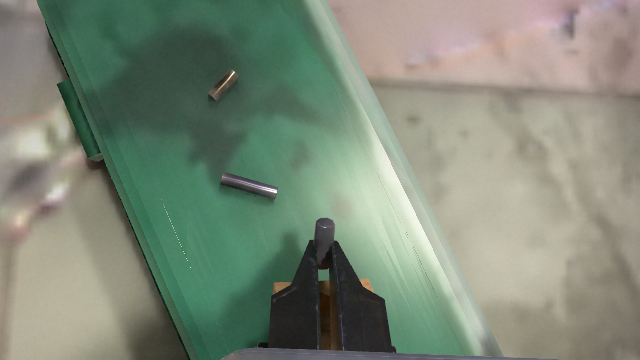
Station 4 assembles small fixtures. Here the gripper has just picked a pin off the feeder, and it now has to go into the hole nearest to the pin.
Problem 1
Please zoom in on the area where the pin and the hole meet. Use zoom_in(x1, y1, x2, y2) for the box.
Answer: zoom_in(250, 190, 410, 350)
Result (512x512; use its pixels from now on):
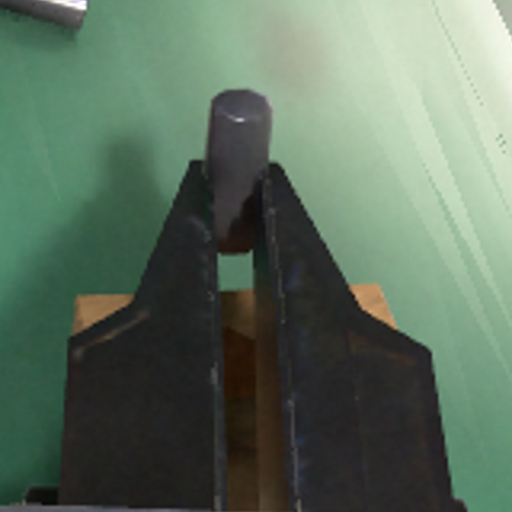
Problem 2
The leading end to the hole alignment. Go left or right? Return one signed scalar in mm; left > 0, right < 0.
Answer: 0.2
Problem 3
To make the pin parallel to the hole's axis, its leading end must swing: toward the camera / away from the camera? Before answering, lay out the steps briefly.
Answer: Leading end at (228, 237)
10 mm back along its center line: (237, 152)
If it were straight, that would be at (237, 146)
The difference has a component of 5.5 px toward the camera
At about 5.77 px/mm, that's 5.5 / 5.77 = 1.0 mm
Its rear end leans asin(1.0 / 10) = 6° that way, so its leading end points away from the camera
Final answer: toward
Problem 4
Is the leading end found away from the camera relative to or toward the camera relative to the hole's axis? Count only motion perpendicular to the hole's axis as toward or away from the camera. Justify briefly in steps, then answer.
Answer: Leading end at (228, 237), hole at (214, 362)
Gap along the axis ≈ 8.3 mm
Pushed straight in, it lands at (221, 310)
Its miss has a component of 52.8 px away from the camera
Scale that way ≈ 6.47 px/mm
Offset = 52.8 / 6.47 = 8.2 mm
Final answer: away
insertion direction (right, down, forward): [-0.08, 0.89, 0.45]
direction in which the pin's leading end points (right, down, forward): [-0.08, 0.84, 0.53]
